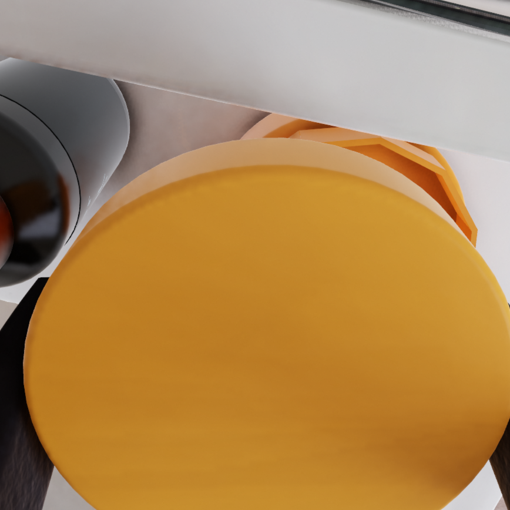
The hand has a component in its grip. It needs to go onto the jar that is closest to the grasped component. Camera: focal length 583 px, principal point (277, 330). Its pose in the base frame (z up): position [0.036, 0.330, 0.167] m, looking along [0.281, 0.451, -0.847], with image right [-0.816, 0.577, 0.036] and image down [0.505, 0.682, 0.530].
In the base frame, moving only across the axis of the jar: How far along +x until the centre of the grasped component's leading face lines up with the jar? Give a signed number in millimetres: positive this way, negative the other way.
-11
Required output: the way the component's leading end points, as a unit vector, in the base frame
[0.00, 0.01, -1.00]
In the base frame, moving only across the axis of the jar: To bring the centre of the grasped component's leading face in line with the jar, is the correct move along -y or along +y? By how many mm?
+y, 17 mm
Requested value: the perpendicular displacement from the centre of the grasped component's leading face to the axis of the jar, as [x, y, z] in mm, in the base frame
[-11.2, 17.3, 0.0]
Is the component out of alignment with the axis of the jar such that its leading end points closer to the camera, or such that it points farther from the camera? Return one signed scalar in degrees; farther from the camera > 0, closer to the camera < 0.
0.8
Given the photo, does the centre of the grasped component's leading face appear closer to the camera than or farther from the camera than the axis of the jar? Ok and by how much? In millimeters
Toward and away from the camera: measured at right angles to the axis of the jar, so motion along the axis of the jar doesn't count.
closer, 11 mm
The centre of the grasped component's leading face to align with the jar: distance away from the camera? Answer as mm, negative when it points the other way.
11
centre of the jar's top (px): (343, 273)
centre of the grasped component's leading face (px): (272, 353)
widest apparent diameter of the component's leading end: 430 px
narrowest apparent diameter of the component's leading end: 363 px
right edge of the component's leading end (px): (485, 316)
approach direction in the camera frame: [-0.04, -0.53, 0.85]
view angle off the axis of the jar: 27.7°
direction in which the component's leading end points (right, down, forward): [-0.03, -0.52, 0.85]
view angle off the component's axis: 33.6°
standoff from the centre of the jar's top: 46 mm
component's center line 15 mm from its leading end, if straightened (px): (274, 408)
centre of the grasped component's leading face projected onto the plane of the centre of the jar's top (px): (266, 245)
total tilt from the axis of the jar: 0.9°
